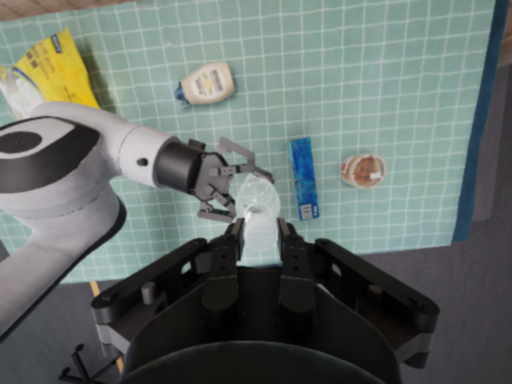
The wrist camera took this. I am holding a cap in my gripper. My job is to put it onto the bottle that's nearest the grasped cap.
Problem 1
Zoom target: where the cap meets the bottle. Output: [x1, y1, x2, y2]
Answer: [210, 170, 310, 270]
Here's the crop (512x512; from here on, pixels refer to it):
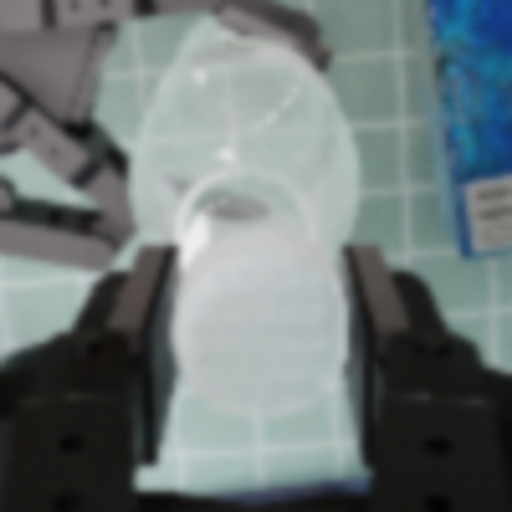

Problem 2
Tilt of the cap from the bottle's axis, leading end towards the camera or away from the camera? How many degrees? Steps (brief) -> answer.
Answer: Leading end at (259, 304)
10 mm back along its center line: (259, 330)
If it were straight, that would be at (260, 330)
The difference has a component of 0.3 px towards the camera
At about 5.4 px/mm, that's 0.3 / 5.4 = 0.1 mm
Its rear end leans asin(0.1 / 10) = 1° that way, so its leading end points away from the camera
Final answer: 1° away

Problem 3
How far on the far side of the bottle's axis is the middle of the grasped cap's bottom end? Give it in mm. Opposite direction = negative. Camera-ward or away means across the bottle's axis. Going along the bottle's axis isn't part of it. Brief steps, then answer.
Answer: Leading end at (259, 304), bottle at (245, 257)
Gap along the axis ≈ 17.0 mm
Pushed straight on, it lands at (258, 267)
Its miss has a component of 9.7 px away from the camera
Scale that way ≈ 4.67 px/mm
Offset = 9.7 / 4.67 = 2.1 mm
Final answer: 2.1

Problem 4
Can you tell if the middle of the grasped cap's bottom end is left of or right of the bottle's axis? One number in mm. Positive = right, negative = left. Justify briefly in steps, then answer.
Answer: Leading end at (259, 304), bottle at (245, 257)
Gap along the axis ≈ 17.0 mm
Pushed straight on, it lands at (258, 267)
Its miss has a component of 12.6 px right
Scale that way ≈ 4.99 px/mm
Offset = 12.6 / 4.99 = 2.5 mm
Final answer: 2.5
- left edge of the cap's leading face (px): (175, 305)
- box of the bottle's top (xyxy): [180, 195, 310, 318]
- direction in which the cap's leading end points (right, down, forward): [0.03, -0.22, 0.98]
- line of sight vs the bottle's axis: 22°
